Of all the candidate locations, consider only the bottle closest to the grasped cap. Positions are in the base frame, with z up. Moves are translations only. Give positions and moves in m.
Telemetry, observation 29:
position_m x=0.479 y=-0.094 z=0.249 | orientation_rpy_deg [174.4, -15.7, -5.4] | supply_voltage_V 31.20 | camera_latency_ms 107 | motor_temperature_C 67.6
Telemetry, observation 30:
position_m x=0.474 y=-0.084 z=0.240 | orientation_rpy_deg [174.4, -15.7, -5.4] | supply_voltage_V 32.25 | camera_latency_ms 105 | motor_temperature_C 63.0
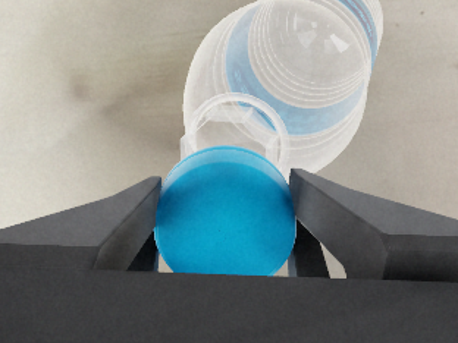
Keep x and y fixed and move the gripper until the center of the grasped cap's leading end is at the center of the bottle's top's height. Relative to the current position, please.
x=0.000 y=0.000 z=-0.022
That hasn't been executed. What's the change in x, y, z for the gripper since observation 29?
x=-0.005 y=0.010 z=-0.009
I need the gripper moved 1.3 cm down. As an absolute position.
x=0.474 y=-0.084 z=0.227
